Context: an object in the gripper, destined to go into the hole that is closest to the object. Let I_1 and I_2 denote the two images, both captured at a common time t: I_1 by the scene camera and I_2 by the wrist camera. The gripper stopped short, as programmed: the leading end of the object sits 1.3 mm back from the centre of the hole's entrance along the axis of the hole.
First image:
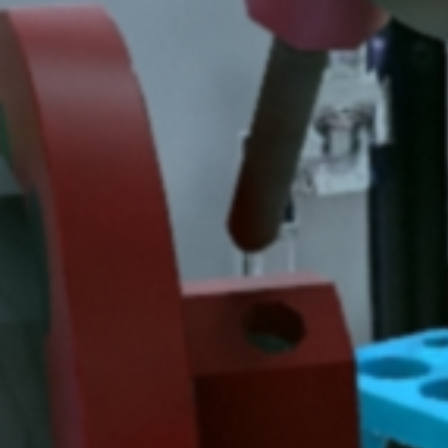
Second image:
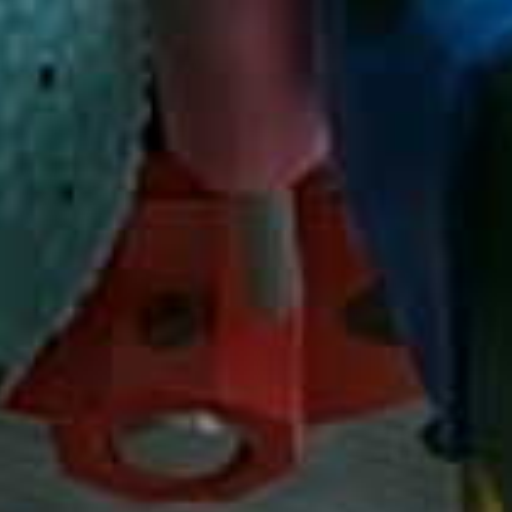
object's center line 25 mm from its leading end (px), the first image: (300, 49)
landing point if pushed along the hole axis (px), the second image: (270, 312)
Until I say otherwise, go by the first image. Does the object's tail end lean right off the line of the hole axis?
yes
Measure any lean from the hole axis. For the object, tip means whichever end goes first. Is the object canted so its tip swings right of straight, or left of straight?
Left
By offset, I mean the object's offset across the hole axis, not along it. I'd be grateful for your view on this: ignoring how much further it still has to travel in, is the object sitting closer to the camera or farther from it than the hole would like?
farther
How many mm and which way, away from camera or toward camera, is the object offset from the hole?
9 mm away from the camera.
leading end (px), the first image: (249, 242)
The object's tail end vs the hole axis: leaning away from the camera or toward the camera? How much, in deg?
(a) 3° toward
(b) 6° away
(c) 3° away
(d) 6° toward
c
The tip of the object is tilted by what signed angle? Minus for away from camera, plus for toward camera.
+3°
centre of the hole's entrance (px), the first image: (273, 327)
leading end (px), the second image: (269, 304)
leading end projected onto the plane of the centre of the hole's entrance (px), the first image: (247, 250)
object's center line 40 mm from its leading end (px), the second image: (244, 53)
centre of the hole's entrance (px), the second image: (166, 321)
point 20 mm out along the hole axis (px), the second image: (138, 195)
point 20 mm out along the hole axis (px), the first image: (300, 186)
